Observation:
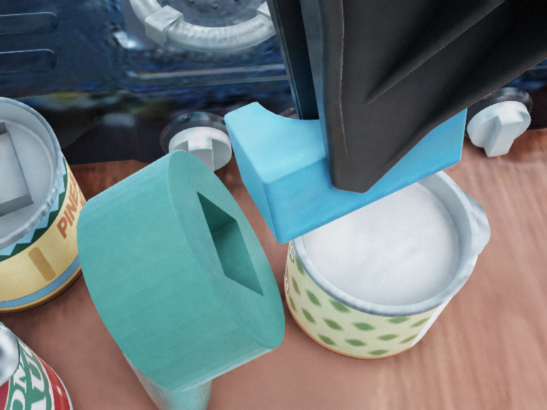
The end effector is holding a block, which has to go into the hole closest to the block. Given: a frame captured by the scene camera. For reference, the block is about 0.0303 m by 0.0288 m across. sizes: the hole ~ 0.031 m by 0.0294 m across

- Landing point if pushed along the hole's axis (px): (193, 213)
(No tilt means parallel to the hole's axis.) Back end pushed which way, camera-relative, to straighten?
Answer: Toward the camera.
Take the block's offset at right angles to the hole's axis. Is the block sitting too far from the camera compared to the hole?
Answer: No
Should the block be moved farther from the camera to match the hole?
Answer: Yes
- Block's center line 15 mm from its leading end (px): (297, 160)
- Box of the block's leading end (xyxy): [221, 114, 279, 246]
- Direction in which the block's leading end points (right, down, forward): [-0.90, 0.41, -0.15]
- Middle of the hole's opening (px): (231, 245)
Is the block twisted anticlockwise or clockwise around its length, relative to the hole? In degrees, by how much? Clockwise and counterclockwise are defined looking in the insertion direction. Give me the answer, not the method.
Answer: Clockwise, 10 degrees
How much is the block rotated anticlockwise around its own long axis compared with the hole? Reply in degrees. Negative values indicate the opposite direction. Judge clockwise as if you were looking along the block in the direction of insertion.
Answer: -10
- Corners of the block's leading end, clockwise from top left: (221, 114), (263, 183), (279, 246), (241, 179)
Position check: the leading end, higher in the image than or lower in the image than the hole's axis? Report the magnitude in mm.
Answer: Higher, 14.3 mm
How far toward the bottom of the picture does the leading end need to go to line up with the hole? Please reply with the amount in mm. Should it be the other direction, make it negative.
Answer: 14.3
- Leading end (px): (250, 181)
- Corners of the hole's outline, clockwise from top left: (196, 190), (236, 220), (264, 297), (224, 275)
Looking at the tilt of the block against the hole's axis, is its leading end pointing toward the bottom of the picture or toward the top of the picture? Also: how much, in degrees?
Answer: Up, 4 degrees
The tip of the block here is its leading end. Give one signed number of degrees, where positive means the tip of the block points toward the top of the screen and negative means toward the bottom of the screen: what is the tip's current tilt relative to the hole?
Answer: 4
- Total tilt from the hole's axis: 20 degrees
